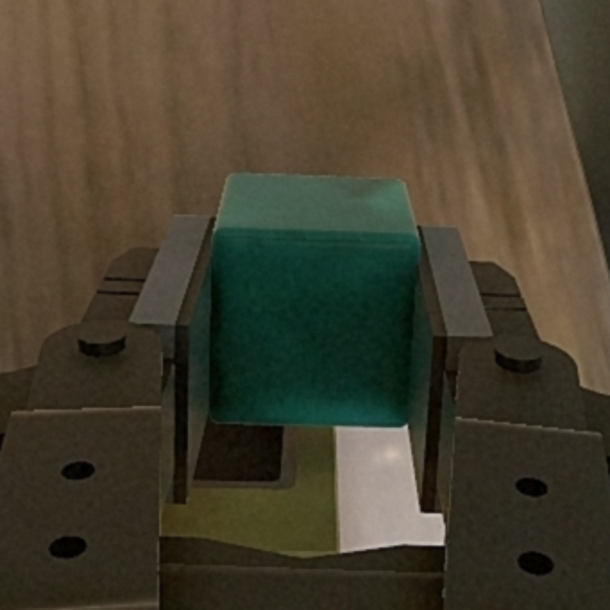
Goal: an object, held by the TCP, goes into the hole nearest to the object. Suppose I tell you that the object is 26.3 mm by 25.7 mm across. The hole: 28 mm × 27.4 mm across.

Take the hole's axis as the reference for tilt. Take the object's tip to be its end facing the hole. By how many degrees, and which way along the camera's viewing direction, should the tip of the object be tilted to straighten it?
6.1° toward the camera
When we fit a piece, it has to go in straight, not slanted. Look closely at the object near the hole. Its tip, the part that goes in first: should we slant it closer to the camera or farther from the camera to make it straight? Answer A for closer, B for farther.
A
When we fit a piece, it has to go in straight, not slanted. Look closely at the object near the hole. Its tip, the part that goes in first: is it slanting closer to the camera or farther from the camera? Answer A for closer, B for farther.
B
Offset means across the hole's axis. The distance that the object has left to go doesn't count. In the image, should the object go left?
Yes
